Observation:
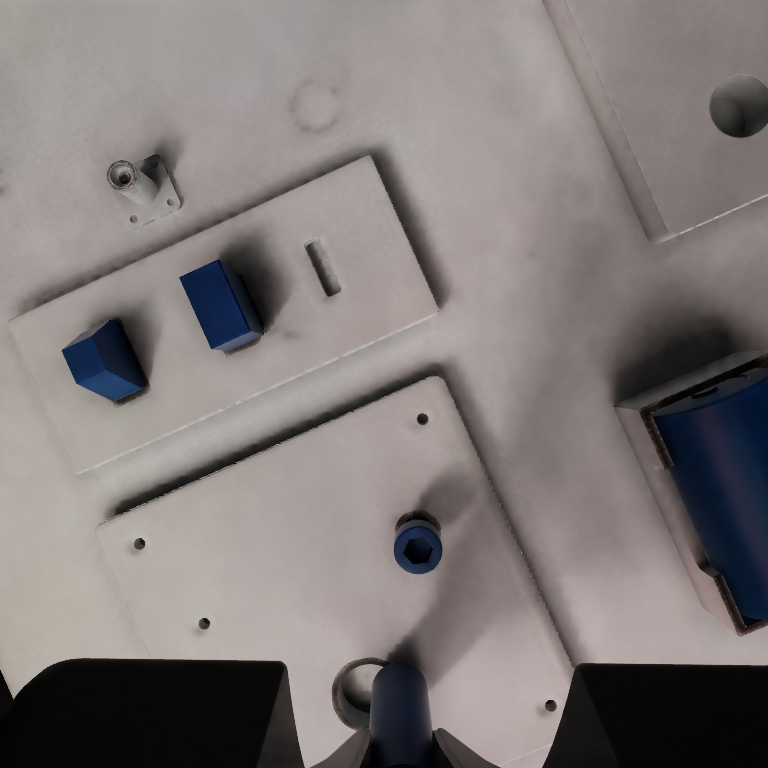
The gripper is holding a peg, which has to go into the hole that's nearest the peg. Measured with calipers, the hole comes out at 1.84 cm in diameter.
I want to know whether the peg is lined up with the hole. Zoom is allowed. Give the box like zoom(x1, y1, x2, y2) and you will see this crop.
zoom(250, 548, 470, 768)
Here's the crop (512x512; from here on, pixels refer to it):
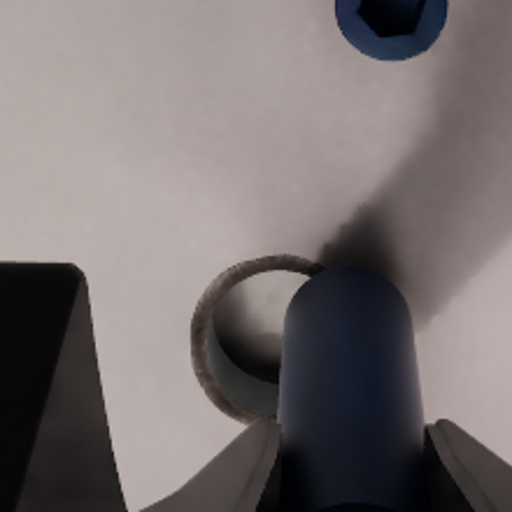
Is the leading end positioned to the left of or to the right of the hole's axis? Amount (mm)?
right, 8 mm
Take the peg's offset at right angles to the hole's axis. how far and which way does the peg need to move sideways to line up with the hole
8 mm left
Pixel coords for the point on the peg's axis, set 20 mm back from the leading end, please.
(351, 417)
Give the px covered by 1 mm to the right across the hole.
8.1
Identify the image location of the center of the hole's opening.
(280, 344)
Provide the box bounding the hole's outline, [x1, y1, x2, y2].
[206, 270, 355, 418]
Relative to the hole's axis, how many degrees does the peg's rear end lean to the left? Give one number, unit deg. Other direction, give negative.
-1
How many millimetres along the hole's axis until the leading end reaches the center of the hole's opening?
4 mm
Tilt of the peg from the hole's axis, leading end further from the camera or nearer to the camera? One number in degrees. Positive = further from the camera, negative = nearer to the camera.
1
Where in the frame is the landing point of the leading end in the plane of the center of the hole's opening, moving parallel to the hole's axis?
(348, 311)
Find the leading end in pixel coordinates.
(348, 329)
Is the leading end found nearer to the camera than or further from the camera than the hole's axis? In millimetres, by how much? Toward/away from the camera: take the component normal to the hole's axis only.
nearer, 5 mm
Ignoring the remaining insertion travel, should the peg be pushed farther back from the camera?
Yes.
